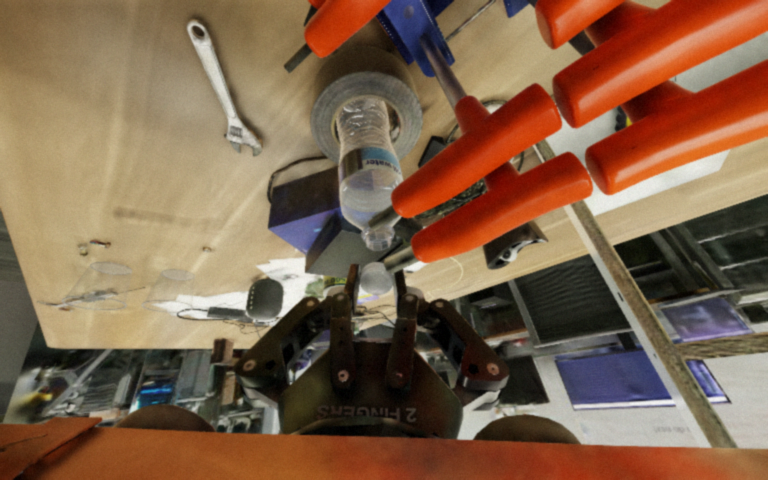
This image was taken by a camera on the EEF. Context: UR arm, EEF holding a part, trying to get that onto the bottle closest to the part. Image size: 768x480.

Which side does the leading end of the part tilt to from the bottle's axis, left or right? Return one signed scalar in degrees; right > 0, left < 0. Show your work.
Leading end at [376, 275]
10 mm back along its center line: [376, 283]
If it were straight, that would be at [378, 286]
The difference has a component of 1.1 px left
At about 1.26 px/mm, that's 1.1 / 1.26 = 0.9 mm
Its tail end leans asin(0.9 / 10) = 5° that way, so its leading end points right
So: +5
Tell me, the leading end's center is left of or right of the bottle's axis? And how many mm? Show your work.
Leading end at [376, 275], bottle at [379, 244]
Gap along the axis ≈ 26.7 mm
Pushed straight on, it lands at [374, 246]
Its miss has a component of 5.2 px left
Scale that way ≈ 1.16 px/mm
Offset = 5.2 / 1.16 = 4.5 mm
So: Left, 4.5 mm
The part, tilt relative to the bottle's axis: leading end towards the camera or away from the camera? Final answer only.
Away
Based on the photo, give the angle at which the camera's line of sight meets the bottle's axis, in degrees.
61°
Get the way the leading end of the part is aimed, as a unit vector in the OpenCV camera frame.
[0.00, -0.56, 0.83]
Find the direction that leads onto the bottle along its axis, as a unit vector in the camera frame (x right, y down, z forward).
[-0.11, -0.86, 0.49]
